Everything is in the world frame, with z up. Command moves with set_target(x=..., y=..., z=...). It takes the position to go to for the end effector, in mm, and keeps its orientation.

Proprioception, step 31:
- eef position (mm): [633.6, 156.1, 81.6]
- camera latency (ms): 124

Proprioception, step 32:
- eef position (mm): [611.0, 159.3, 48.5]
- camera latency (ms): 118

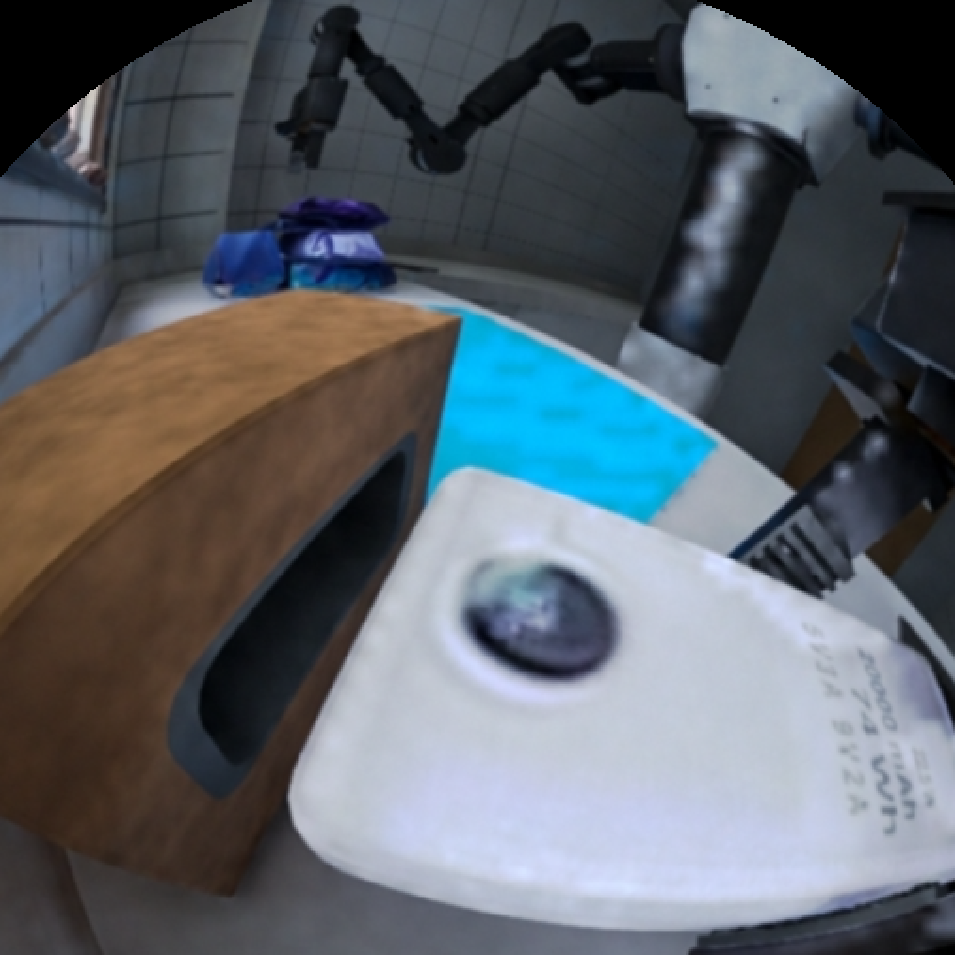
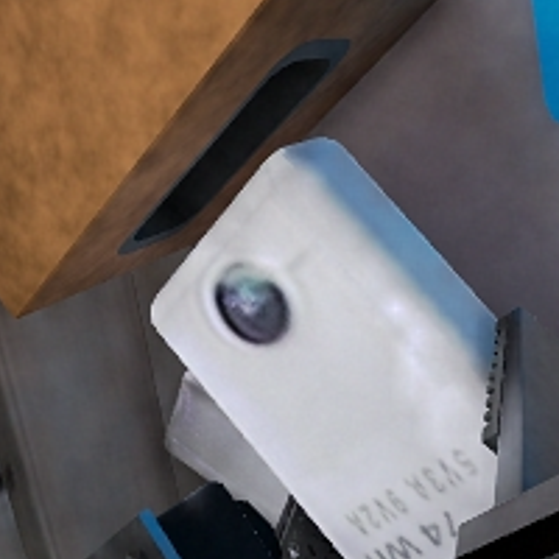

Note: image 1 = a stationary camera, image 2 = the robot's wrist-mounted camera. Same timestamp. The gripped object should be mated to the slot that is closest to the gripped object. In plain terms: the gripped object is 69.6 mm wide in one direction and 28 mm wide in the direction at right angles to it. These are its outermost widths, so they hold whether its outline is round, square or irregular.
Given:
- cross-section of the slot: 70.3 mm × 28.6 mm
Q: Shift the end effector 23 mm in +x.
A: set_target(x=634.0, y=159.3, z=48.5)
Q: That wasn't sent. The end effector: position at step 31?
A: [633.6, 156.1, 81.6]
